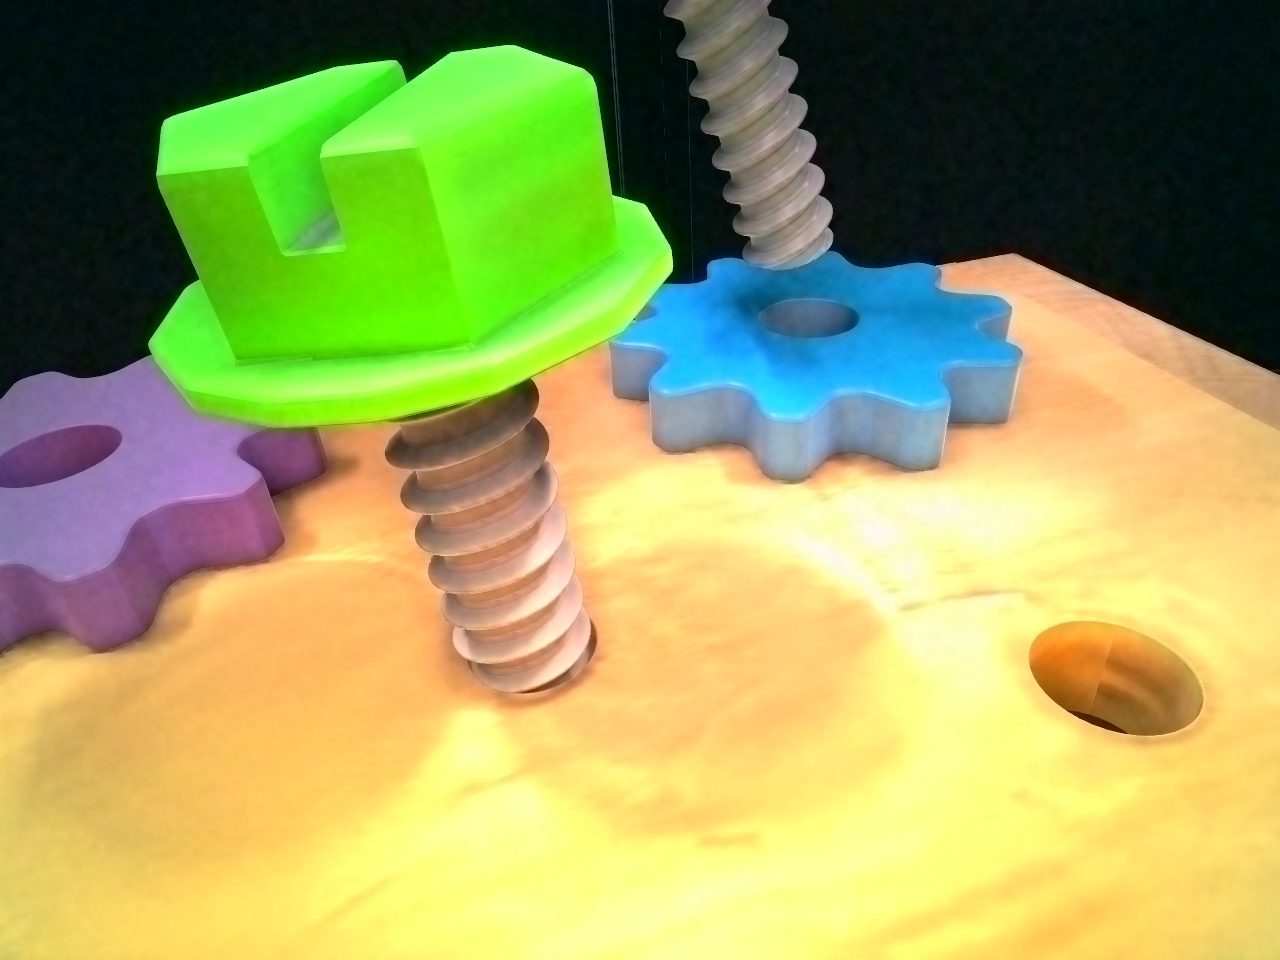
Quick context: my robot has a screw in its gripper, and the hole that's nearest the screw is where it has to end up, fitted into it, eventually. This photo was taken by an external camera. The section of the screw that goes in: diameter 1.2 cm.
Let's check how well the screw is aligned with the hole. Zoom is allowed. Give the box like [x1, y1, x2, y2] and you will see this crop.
[520, 0, 1050, 530]
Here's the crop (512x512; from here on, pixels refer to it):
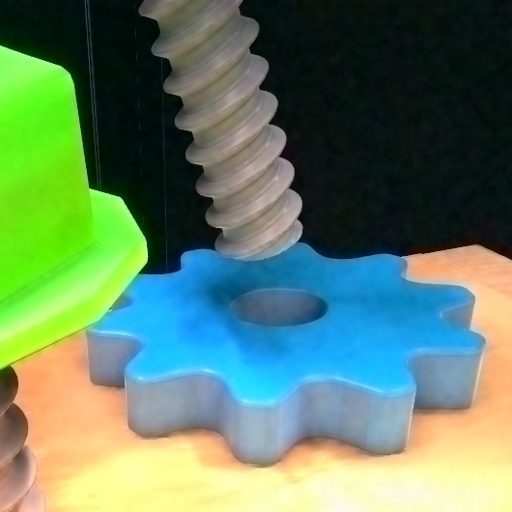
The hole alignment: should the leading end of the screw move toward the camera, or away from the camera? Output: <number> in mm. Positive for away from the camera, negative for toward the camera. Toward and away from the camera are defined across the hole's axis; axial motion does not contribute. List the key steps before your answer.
Lower end at x=259, y=244, hole at x=278, y=305
Gap along the axis ≈ 11.3 mm
Pushed straight in, it lands at x=257, y=328
Its miss has a component of 22.4 px toward the camera
Scale that way ≈ 3.01 px/mm
Offset = 22.4 / 3.01 = 7.4 mm
So: 7.4
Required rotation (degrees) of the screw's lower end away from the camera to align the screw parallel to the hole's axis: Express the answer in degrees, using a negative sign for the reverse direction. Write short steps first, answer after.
If it were straight, the screw would be seen about 71° from end-on
It's seen about 64° from end-on
Its top leans 71 - 64 = 7° toward the camera, so its lower end points away from the camera
So: -7
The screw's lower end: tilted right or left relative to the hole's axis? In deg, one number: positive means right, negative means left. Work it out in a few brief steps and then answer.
Lower end at x=259, y=244
20 mm back along its center line: x=213, y=83
If it were straight, that would be at x=265, y=67
The difference has a component of 50.4 px left
At about 9.14 px/mm, that's 50.4 / 9.14 = 5.5 mm
Its top leans asin(5.5 / 20) = 16° that way, so its lower end points right
So: 16
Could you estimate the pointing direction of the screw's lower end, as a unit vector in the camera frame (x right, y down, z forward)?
[0.35, 0.73, 0.58]
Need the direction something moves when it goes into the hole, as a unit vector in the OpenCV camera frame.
[0.06, 0.83, 0.55]
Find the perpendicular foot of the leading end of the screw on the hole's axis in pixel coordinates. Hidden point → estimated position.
x=281, y=225
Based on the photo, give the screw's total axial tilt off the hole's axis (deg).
18°
